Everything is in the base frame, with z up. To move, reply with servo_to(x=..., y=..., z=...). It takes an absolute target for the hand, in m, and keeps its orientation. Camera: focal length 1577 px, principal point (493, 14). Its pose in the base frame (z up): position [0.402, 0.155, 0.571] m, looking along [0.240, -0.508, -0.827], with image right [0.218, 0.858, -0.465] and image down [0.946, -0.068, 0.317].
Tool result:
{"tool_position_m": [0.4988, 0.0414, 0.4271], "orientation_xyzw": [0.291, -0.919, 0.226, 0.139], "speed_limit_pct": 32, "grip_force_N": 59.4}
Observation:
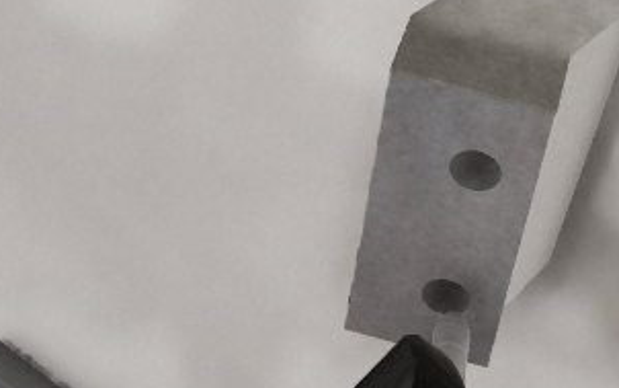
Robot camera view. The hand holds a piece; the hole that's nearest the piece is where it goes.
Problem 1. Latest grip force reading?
59.4 N
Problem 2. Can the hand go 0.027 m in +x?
servo_to(x=0.5258, y=0.0414, z=0.4271)
